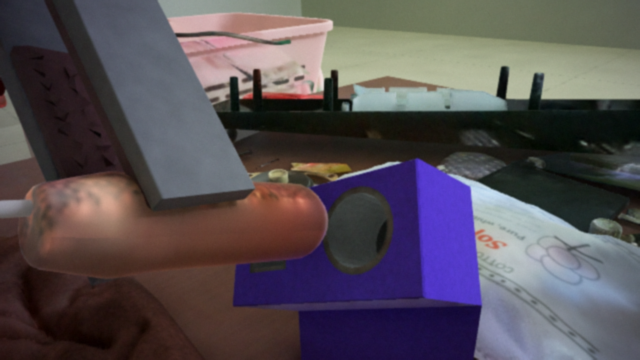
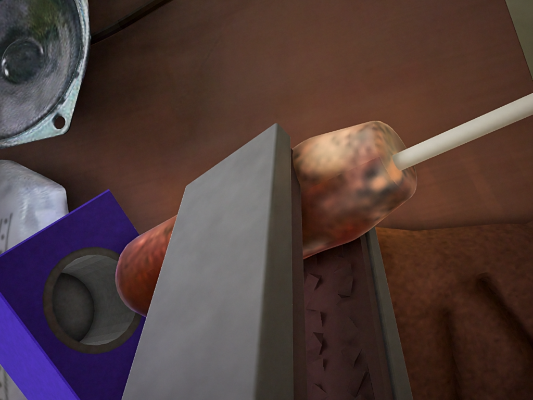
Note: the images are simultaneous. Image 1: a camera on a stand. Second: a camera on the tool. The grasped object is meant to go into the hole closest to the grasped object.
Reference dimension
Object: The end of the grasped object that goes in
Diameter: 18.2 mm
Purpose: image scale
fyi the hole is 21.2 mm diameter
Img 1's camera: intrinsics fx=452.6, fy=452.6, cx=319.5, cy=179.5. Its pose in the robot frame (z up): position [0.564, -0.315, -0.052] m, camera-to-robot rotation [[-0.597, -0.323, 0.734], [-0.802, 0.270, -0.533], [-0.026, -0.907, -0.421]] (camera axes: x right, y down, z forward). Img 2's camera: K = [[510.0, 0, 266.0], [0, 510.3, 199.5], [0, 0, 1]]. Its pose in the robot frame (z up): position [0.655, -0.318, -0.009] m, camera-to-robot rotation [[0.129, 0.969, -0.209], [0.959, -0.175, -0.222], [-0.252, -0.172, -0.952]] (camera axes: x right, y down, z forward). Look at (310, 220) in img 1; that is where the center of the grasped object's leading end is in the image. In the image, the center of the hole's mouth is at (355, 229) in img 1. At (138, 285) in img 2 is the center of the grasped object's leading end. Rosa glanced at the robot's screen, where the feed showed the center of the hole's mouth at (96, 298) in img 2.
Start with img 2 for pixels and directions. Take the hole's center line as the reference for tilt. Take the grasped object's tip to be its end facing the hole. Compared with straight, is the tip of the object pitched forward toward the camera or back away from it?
The tip is pitched forward toward the camera.
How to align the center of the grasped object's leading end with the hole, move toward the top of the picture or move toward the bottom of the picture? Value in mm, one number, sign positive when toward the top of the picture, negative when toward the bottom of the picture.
-0.1
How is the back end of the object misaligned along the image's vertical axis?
Tilted up
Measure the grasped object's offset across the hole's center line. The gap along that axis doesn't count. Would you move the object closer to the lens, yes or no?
Yes
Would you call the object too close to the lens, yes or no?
No
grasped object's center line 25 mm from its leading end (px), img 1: (233, 223)
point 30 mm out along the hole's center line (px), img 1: (277, 207)
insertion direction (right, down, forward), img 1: [0.67, 0.25, 0.70]
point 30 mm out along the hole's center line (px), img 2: (163, 278)
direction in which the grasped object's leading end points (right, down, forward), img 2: [-0.76, 0.39, 0.53]
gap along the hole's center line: 18.3 mm
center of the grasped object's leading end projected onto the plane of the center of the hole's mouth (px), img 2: (100, 297)
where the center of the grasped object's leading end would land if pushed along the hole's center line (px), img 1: (355, 232)
